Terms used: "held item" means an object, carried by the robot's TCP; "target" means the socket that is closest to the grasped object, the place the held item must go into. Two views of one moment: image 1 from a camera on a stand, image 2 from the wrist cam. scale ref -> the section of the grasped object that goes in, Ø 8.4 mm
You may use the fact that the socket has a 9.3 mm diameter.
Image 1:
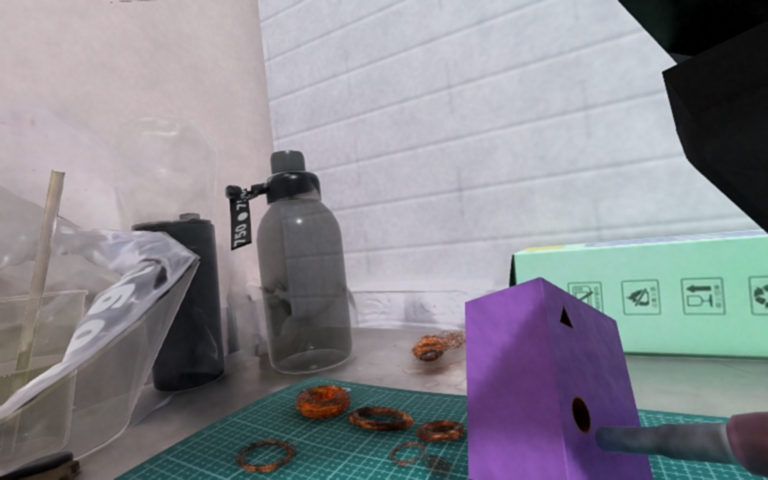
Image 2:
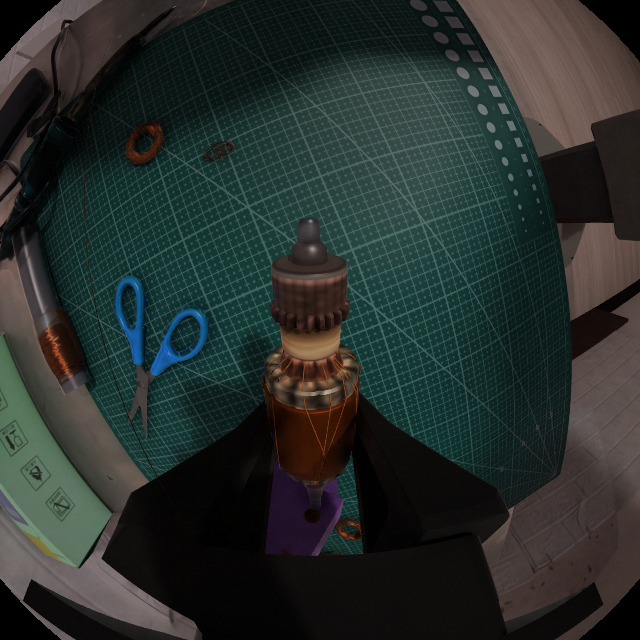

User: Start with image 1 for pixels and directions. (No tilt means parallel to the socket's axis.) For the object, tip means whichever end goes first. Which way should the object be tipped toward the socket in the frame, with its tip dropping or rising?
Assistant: dropping

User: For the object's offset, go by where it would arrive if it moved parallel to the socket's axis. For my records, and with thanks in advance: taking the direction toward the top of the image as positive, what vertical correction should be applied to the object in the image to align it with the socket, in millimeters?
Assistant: +6.4 mm

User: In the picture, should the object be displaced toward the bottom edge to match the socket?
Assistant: No

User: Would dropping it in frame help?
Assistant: No
